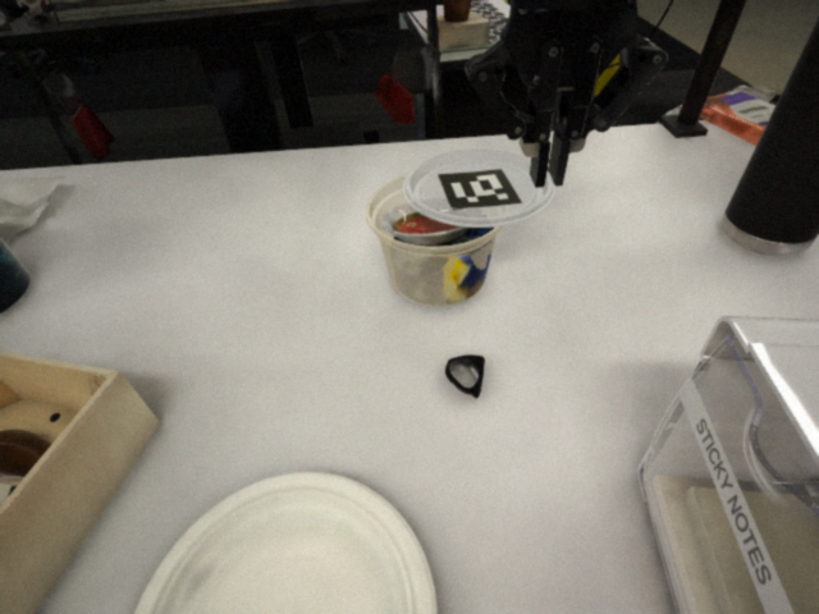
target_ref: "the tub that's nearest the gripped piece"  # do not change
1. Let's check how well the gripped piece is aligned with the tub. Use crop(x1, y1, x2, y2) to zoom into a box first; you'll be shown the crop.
crop(310, 40, 680, 410)
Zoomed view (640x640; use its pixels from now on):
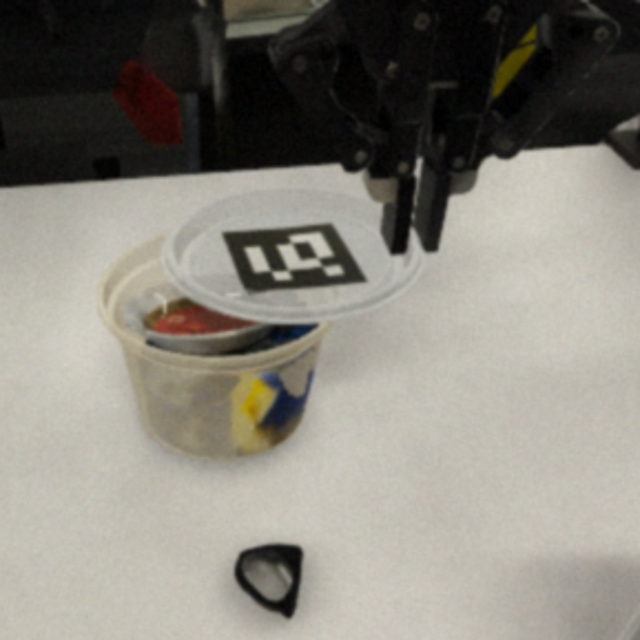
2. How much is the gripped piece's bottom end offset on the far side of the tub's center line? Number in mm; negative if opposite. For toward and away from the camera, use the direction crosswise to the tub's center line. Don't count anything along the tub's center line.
13.8
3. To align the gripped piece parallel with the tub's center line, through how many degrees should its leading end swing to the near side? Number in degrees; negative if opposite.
-0.7
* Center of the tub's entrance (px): (219, 285)
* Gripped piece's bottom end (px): (290, 262)
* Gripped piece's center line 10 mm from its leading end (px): (291, 243)
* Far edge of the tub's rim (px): (224, 226)
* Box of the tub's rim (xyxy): [104, 227, 338, 356]
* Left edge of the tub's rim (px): (103, 285)
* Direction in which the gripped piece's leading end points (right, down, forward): [0.06, 0.72, 0.69]
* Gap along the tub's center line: 3.5 mm
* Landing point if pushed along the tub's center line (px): (289, 268)
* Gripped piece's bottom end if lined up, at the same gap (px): (219, 278)
